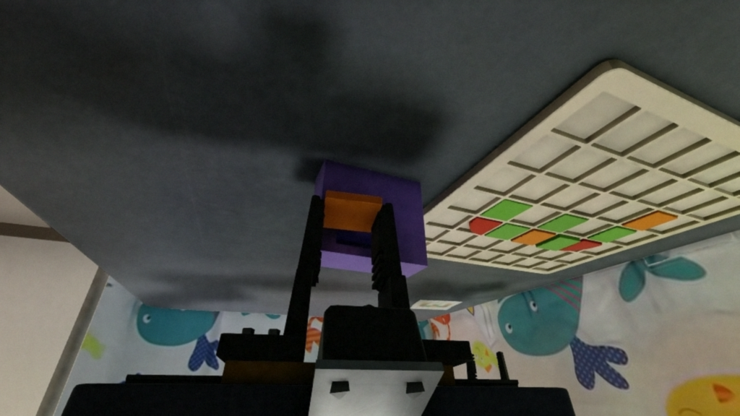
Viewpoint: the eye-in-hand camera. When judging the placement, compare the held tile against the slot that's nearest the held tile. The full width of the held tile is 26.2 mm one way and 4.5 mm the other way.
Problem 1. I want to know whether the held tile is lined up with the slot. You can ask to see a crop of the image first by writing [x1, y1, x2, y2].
[250, 140, 420, 310]
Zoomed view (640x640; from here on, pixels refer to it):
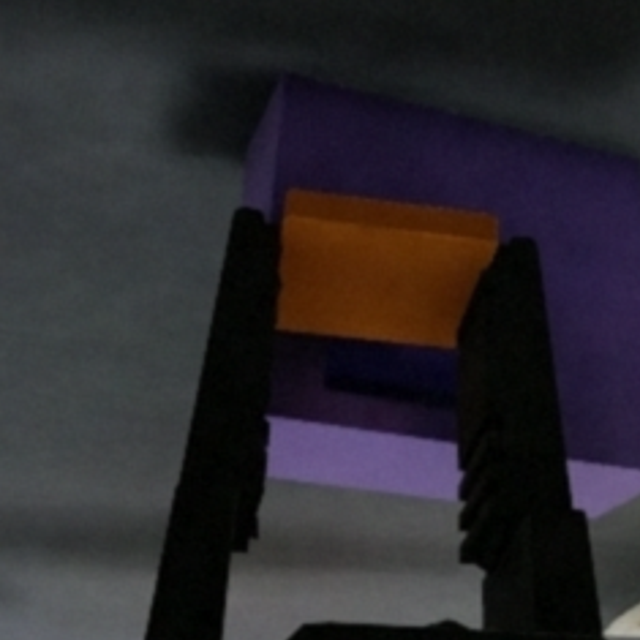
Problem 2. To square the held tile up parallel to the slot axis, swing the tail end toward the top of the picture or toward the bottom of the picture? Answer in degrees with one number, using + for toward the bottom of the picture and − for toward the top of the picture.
6
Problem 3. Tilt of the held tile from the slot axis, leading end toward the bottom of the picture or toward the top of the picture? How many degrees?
6° down
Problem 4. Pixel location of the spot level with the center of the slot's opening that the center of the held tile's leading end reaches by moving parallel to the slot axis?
(345, 349)
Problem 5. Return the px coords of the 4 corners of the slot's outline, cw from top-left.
(327, 329), (520, 362), (522, 419), (323, 388)
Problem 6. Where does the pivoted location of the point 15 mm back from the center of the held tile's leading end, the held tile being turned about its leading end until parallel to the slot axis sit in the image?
(401, 280)
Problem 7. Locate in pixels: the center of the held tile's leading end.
(364, 326)
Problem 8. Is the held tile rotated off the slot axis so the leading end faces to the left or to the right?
right
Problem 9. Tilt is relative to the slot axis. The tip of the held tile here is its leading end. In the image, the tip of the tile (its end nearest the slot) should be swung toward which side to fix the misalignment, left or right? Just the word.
left
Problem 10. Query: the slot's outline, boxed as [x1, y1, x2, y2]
[323, 329, 522, 419]
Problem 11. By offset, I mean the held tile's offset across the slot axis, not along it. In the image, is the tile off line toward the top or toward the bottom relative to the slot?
Toward the top
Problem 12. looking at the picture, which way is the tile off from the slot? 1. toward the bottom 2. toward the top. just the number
2
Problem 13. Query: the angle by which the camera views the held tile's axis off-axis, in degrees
32
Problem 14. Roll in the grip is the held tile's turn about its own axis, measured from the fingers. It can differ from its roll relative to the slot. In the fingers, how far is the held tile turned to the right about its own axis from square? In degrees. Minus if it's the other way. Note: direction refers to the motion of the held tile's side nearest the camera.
-1
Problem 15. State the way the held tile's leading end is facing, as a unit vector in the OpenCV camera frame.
[-0.20, 0.56, 0.80]
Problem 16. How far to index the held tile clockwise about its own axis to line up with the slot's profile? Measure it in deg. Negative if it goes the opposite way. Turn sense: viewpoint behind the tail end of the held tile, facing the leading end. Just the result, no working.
-2
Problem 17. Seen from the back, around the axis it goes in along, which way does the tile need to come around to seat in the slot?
Counterclockwise
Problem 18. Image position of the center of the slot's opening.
(426, 375)
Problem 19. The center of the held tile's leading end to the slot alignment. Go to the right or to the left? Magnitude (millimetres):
12.7 mm right
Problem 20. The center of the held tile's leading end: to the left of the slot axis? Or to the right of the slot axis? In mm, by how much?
12.7 mm left
